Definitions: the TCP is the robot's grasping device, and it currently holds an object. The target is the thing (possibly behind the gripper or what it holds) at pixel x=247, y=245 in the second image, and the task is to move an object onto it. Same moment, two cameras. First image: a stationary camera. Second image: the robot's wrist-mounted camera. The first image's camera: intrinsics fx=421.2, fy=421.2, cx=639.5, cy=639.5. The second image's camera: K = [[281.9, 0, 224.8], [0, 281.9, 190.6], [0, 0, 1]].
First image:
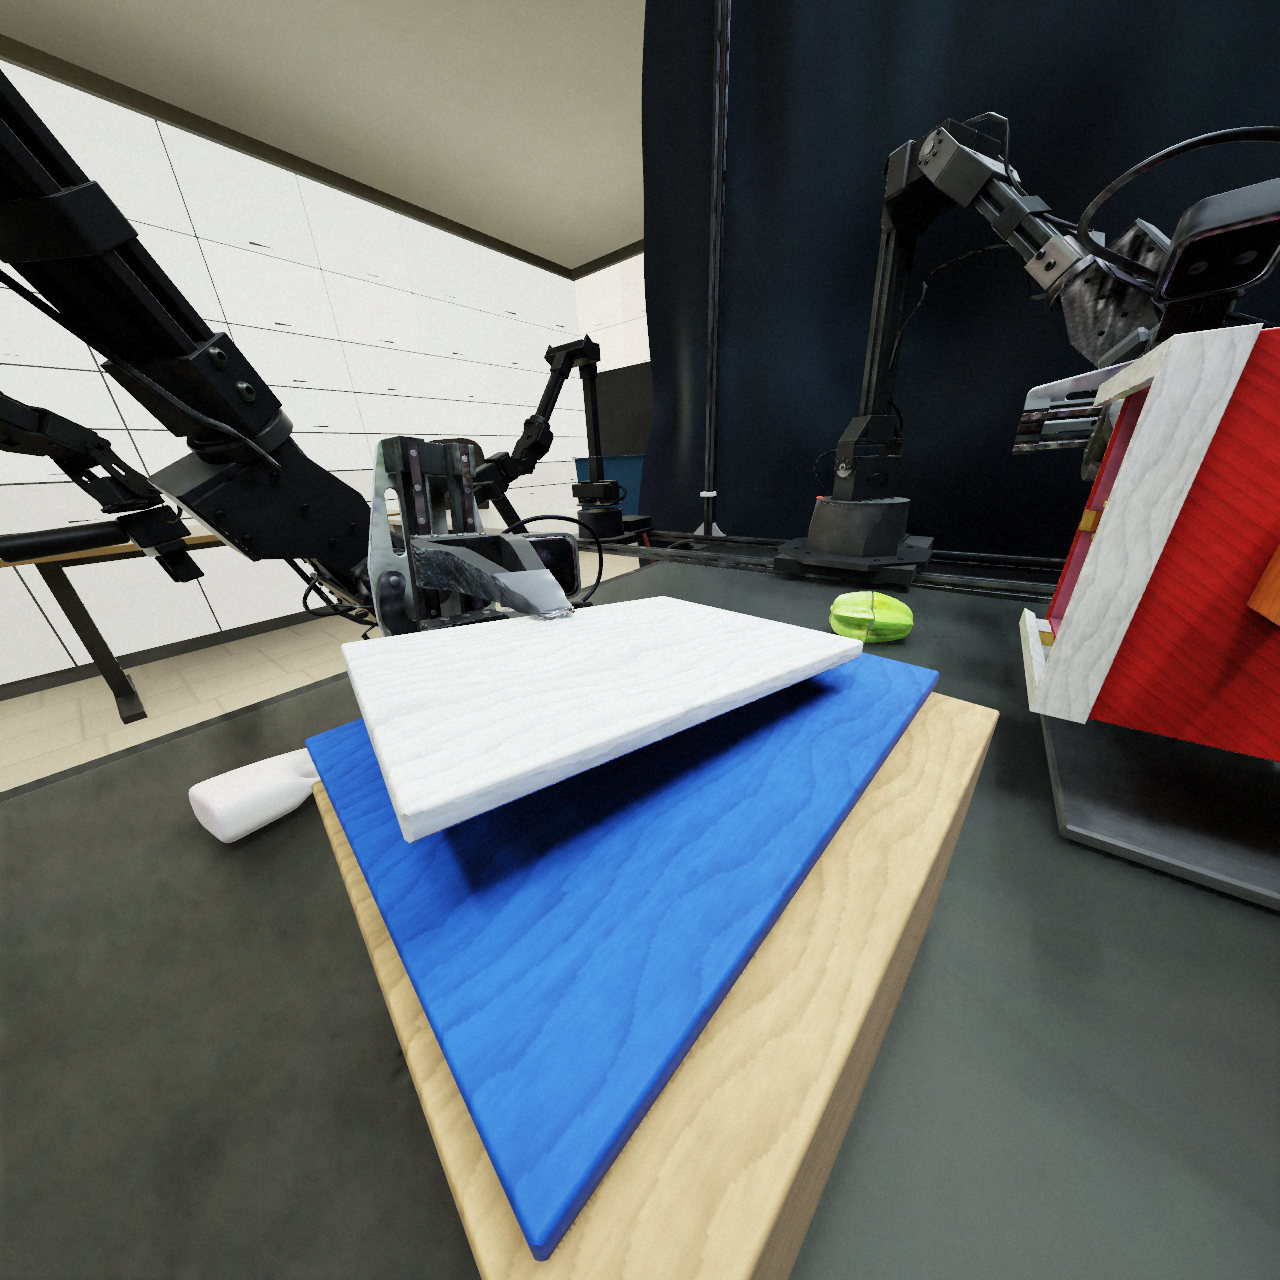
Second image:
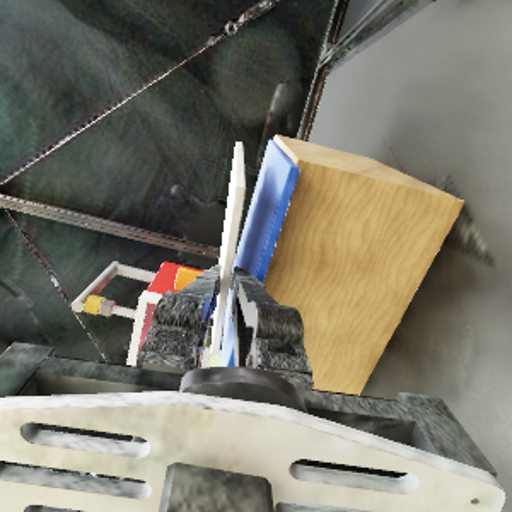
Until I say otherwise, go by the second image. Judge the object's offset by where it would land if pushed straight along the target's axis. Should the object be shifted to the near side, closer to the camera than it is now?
No
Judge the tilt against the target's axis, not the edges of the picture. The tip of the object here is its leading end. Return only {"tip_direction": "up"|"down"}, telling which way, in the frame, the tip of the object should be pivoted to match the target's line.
{"tip_direction": "down"}
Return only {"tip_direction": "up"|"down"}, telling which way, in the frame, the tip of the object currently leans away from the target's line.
{"tip_direction": "up"}
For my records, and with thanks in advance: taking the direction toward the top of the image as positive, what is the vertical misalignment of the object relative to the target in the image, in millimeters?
+1.1 mm
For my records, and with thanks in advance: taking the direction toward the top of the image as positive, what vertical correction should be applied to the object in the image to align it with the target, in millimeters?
-1.1 mm
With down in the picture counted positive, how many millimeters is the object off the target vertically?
-1.1 mm
